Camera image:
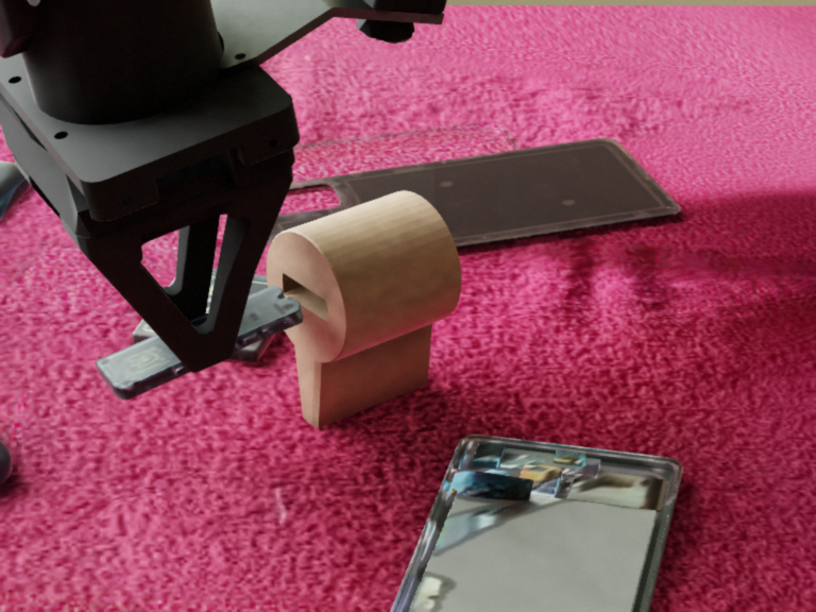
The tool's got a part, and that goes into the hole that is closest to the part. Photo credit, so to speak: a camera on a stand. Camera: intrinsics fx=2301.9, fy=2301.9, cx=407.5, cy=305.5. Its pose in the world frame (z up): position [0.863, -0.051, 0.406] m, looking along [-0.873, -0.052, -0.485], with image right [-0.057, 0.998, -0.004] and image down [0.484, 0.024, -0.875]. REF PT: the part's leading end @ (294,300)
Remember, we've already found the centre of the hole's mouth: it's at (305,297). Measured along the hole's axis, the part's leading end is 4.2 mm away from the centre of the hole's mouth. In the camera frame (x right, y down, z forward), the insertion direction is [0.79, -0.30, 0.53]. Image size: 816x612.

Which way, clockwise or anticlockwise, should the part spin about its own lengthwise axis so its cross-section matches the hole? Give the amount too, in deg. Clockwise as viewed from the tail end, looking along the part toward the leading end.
3 degrees clockwise
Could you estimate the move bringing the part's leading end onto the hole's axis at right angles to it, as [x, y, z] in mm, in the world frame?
[0.3, 0.3, -0.1]
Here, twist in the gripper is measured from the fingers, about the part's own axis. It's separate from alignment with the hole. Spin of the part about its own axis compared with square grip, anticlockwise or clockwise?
Anticlockwise
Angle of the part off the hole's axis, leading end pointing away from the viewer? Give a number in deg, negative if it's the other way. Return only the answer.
-15
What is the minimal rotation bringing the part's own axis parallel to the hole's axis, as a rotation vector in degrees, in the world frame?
[-9, -8, 11]
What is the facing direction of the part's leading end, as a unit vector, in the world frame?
[-0.49, 0.85, 0.20]
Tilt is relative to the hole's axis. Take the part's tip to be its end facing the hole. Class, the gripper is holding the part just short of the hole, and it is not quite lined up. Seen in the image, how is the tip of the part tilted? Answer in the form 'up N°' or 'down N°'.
up 4°
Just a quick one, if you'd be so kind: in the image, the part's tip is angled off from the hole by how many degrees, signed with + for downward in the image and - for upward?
-4°
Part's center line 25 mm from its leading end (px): (224,331)
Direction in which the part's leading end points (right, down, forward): [0.87, -0.39, 0.29]
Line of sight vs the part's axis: 76 degrees
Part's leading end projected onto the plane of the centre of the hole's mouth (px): (304,296)
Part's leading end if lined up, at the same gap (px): (294,301)
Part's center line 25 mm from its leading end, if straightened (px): (229,324)
